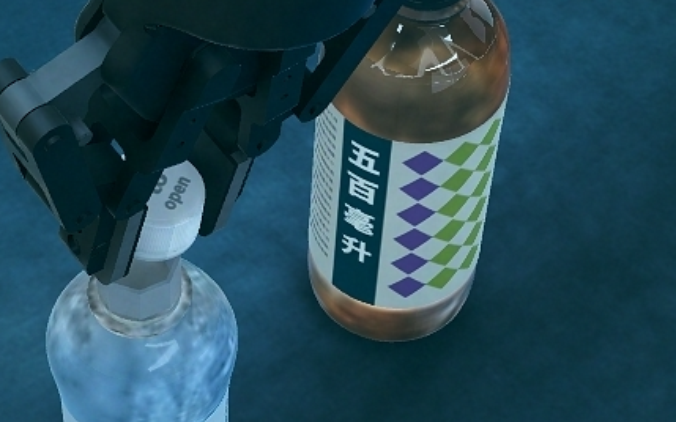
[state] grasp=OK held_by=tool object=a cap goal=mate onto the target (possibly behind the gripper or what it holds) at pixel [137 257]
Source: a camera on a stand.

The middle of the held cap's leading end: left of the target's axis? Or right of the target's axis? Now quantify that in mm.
Right, 3.1 mm
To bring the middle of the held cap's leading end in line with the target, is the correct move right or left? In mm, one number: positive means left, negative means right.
3.1
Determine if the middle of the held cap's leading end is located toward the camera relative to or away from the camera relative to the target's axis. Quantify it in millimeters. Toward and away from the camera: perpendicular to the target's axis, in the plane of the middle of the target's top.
Away, 3.6 mm
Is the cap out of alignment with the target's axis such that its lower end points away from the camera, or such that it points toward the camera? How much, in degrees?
Toward, 1 degree
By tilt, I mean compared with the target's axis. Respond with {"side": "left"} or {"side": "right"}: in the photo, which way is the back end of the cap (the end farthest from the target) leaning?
{"side": "right"}
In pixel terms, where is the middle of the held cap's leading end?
(146, 219)
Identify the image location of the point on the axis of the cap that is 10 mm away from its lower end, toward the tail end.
(152, 198)
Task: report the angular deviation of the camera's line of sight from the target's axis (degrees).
35 degrees
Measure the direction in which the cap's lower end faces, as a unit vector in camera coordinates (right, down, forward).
[-0.23, 0.60, 0.77]
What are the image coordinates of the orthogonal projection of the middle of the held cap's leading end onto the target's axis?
(136, 229)
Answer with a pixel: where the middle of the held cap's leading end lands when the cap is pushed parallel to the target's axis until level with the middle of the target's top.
(147, 247)
